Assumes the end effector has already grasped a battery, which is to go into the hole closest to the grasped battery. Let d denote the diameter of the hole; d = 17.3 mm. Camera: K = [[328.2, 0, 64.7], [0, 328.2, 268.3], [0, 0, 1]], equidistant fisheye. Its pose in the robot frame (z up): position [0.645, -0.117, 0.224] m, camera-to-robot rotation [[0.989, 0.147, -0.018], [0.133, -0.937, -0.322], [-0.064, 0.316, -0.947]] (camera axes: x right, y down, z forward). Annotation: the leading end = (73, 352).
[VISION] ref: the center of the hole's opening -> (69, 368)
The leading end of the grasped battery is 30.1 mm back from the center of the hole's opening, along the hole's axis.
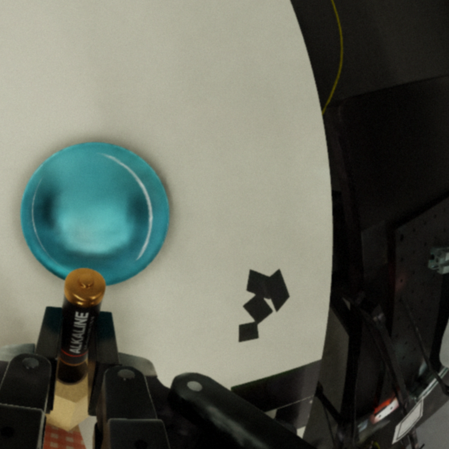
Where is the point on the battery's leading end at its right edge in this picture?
(88, 355)

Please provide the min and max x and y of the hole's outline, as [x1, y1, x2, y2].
[54, 355, 85, 383]

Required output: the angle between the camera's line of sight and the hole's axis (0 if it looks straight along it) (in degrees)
27

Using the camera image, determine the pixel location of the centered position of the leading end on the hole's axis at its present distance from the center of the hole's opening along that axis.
(74, 339)

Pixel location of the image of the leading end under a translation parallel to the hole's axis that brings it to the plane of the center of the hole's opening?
(68, 380)

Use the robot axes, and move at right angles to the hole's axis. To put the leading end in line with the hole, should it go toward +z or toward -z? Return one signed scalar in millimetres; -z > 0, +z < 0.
6

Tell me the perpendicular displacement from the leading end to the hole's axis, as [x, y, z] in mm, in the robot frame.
[0.0, 3.2, -6.2]

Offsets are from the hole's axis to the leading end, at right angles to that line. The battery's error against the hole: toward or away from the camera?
Toward

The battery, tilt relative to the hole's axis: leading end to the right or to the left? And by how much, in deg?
0°

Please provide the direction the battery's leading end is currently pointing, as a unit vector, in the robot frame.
[0.02, -0.89, -0.46]

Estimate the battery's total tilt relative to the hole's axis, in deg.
1
